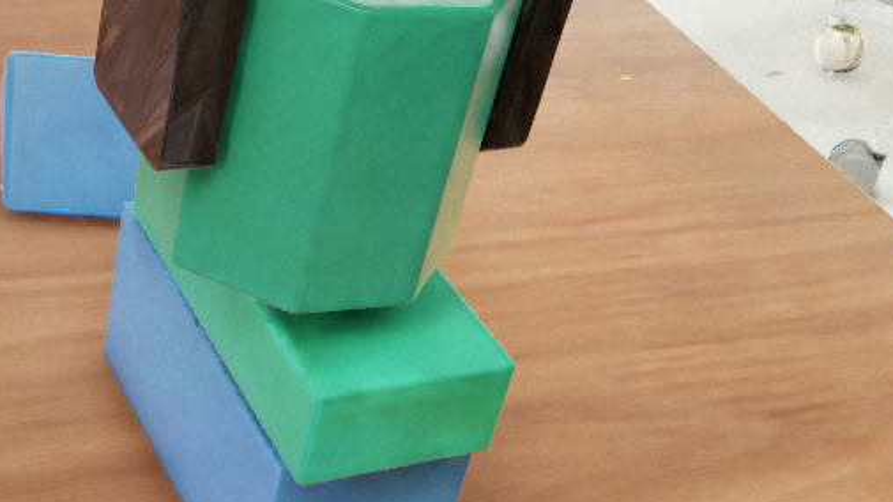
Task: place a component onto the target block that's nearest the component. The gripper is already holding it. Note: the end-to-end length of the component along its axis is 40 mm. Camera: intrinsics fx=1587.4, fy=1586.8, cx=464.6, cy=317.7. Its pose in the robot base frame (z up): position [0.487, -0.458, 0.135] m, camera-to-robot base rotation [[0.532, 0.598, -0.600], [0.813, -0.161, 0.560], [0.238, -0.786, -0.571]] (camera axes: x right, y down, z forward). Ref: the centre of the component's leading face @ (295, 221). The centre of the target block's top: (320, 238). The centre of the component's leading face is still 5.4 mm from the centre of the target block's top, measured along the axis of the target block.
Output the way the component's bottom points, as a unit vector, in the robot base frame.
[0.00, -0.01, -1.00]

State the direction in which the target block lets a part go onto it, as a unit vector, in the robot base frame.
[0.00, 0.00, -1.00]

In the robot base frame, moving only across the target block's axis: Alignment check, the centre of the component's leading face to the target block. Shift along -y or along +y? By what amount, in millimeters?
+y, 6.3 mm

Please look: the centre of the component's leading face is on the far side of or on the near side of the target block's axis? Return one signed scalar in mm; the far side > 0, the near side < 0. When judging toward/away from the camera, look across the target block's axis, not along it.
-5.8

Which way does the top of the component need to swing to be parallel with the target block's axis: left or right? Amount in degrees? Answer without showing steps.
0°

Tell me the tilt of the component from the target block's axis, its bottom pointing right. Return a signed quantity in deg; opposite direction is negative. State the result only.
0

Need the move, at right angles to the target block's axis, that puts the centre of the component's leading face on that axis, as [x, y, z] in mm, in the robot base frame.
[-2.6, 6.3, 0.0]

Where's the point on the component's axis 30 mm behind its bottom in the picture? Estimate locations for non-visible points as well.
(342, 12)

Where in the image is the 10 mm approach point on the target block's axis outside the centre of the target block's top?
(334, 175)

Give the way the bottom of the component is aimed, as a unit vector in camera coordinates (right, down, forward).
[-0.25, 0.79, 0.56]

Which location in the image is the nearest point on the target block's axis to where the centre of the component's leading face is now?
(327, 204)

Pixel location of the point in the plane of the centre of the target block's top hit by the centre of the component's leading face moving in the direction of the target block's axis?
(287, 255)

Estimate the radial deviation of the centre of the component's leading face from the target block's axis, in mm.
6.8 mm
